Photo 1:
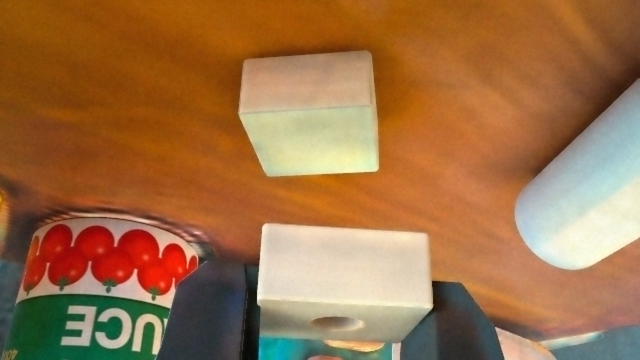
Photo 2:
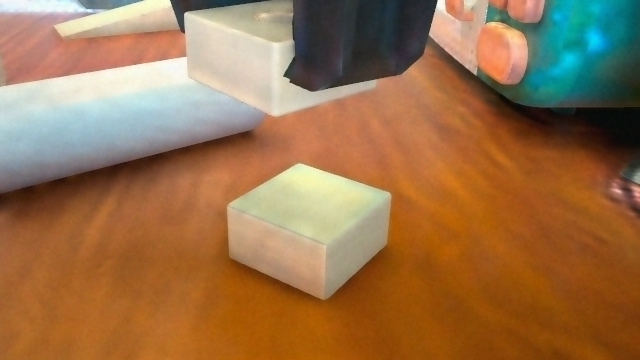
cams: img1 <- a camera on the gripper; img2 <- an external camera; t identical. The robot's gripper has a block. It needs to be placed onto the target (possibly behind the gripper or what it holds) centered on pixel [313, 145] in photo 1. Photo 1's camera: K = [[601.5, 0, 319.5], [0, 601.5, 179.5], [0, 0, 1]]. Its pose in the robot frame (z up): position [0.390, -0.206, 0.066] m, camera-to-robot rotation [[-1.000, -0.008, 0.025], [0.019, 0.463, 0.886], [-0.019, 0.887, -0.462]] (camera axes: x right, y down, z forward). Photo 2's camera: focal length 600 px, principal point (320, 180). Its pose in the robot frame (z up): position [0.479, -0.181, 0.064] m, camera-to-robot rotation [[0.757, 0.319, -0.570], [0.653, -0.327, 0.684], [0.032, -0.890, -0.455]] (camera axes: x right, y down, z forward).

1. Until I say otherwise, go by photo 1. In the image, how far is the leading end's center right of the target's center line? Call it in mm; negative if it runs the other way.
5.8
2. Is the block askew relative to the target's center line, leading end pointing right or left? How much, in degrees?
right, 1°
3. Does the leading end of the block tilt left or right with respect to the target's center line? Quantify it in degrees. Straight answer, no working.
right, 1°
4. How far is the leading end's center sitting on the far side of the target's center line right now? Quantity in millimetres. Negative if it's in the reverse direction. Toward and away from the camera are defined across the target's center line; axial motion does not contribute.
-4.6
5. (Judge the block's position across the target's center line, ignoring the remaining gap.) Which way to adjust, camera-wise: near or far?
Far.
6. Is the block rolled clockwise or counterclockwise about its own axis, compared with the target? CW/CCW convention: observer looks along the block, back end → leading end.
clockwise
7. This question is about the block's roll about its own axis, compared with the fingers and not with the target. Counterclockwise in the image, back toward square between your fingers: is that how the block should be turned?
No
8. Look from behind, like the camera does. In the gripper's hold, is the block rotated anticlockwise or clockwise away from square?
It's rotated anticlockwise by 3 degrees.
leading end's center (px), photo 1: (338, 254)
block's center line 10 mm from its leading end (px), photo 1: (337, 301)
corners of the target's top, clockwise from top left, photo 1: (236, 113), (373, 105), (379, 173), (265, 178)
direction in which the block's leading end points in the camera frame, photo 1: [0.03, -0.89, 0.46]
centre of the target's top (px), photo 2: (311, 198)
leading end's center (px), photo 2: (281, 83)
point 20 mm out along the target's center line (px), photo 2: (313, 121)
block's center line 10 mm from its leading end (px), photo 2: (281, 38)
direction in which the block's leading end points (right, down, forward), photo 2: [-0.04, 0.89, 0.46]
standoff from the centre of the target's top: 28.7 mm
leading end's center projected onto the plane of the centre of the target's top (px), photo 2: (281, 196)
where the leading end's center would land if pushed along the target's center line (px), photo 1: (338, 135)
